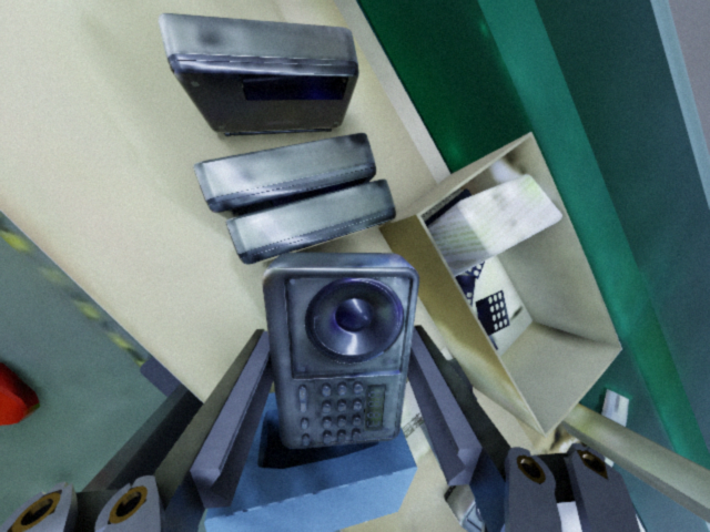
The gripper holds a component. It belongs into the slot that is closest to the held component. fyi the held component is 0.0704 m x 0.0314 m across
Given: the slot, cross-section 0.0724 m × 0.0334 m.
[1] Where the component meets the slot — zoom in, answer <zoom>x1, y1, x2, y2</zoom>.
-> <zoom>110, 162, 480, 532</zoom>
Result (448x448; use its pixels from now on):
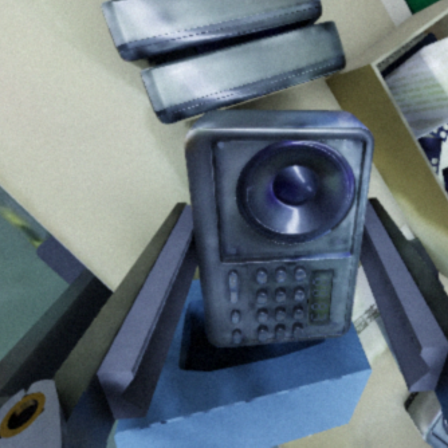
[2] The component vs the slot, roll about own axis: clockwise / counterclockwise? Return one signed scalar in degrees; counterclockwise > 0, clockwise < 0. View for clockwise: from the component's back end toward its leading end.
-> -9
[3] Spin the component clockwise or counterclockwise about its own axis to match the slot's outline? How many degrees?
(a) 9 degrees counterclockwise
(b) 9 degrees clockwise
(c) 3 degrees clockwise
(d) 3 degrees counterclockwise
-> a
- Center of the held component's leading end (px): [279, 316]
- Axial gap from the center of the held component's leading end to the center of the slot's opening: 5.8 mm
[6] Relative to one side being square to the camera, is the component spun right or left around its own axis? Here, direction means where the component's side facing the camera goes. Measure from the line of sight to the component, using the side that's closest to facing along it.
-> Right
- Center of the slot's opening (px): [255, 323]
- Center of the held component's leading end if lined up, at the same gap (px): [256, 316]
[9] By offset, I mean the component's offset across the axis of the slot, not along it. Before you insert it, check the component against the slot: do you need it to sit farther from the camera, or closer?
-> Closer
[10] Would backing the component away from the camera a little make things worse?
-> Yes
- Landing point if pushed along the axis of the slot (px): [278, 323]
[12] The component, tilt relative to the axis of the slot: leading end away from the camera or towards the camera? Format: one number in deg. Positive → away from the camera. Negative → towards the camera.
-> -3
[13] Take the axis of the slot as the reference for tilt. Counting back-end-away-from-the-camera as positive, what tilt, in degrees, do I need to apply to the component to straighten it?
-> -3 degrees
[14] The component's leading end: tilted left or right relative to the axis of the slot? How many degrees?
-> 7 degrees right
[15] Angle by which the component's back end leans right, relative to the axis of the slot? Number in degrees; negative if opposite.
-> -7
